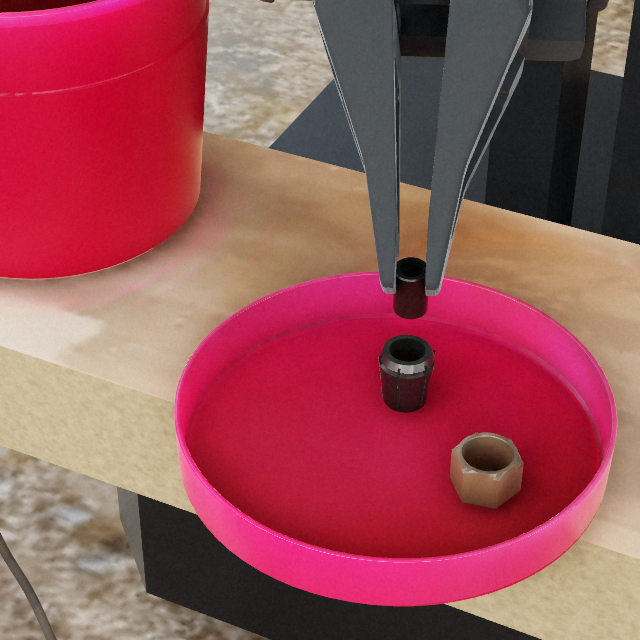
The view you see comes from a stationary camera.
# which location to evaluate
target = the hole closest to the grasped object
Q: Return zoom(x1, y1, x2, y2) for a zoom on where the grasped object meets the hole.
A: zoom(340, 240, 510, 410)
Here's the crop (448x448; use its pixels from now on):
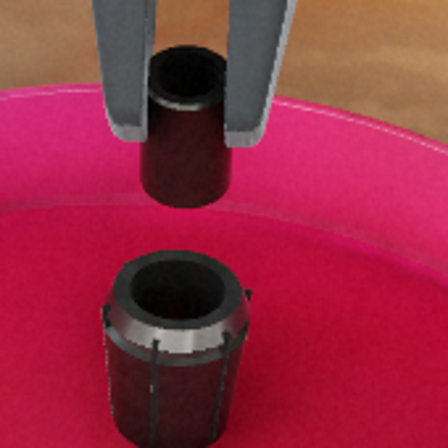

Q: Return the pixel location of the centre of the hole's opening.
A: (177, 289)

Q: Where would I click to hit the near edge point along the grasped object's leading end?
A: (183, 212)

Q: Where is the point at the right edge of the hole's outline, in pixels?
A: (226, 292)

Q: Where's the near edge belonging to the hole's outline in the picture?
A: (175, 320)

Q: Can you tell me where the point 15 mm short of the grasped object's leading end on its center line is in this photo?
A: (187, 74)

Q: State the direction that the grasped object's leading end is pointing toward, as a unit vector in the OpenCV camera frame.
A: [0.03, 0.70, 0.71]

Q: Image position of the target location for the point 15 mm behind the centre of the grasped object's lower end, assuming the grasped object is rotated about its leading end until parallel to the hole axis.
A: (191, 62)

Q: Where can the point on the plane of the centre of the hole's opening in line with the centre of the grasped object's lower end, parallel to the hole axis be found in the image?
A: (180, 279)

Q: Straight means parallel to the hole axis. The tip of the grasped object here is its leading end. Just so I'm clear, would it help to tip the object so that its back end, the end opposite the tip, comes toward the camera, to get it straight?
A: No

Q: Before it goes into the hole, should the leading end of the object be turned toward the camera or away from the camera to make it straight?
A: toward

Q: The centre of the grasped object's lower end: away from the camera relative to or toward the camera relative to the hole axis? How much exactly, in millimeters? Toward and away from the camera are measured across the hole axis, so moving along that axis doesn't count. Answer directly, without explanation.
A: away, 1.7 mm

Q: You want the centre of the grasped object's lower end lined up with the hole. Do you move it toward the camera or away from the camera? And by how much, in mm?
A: toward, 1.7 mm
